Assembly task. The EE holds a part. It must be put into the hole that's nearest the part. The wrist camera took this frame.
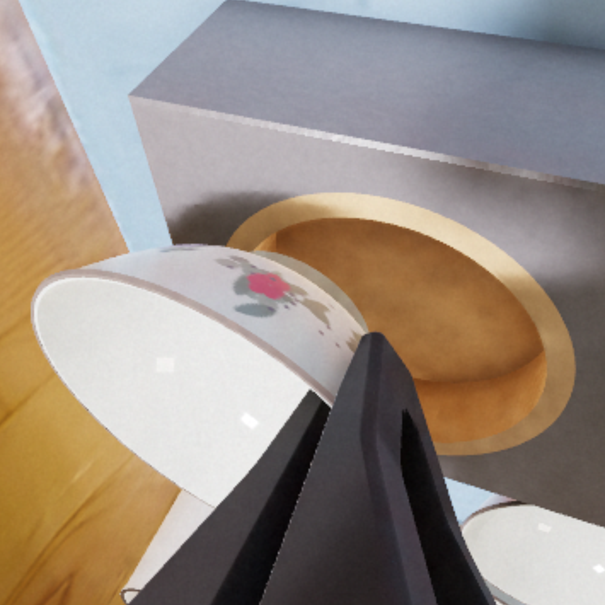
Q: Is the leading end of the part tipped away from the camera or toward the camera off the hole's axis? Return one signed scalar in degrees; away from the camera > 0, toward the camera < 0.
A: -3.2
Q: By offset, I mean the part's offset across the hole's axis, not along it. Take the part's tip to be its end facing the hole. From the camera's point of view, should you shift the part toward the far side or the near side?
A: The far side
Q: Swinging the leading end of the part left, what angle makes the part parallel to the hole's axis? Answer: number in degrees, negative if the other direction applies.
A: 5.0
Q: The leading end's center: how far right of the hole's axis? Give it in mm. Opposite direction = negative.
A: -22.4
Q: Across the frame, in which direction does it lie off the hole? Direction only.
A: left
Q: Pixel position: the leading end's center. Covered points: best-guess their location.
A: (295, 316)
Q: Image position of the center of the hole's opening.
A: (383, 346)
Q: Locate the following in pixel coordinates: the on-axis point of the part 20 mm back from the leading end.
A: (252, 377)
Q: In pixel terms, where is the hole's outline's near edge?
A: (447, 244)
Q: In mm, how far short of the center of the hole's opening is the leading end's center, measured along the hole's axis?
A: 5.6 mm
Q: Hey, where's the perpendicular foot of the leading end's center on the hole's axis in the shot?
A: (375, 363)
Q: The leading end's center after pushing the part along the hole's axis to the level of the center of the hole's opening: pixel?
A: (304, 300)
